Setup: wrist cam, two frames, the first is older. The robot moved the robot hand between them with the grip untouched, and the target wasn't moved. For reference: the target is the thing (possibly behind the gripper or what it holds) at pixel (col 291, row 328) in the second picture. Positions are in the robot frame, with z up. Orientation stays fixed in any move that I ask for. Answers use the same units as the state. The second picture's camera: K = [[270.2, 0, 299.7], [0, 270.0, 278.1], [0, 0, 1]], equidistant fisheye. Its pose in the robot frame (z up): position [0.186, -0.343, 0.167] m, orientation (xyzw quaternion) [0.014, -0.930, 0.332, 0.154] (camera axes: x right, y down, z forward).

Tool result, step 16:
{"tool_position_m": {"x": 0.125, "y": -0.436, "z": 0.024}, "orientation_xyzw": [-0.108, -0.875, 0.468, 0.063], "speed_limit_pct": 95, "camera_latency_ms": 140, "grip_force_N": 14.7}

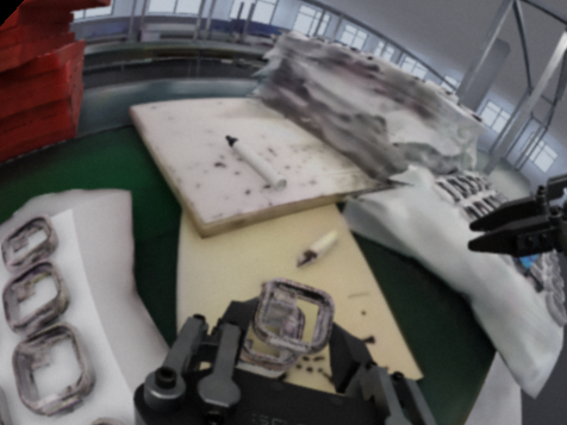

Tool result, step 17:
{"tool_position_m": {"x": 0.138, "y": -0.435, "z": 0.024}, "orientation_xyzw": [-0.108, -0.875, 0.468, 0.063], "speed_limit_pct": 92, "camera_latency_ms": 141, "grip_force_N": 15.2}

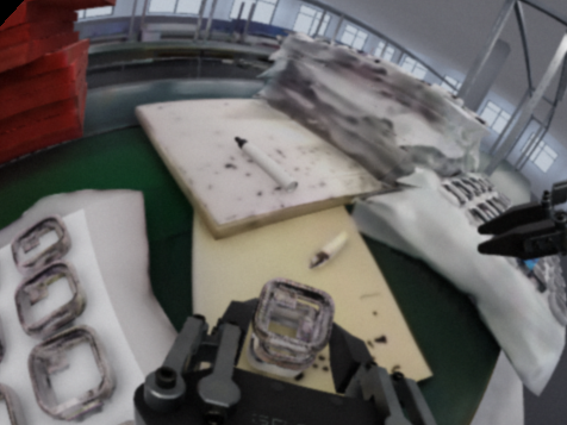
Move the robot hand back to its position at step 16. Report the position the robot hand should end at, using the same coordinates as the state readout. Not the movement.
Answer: {"x": 0.125, "y": -0.436, "z": 0.024}
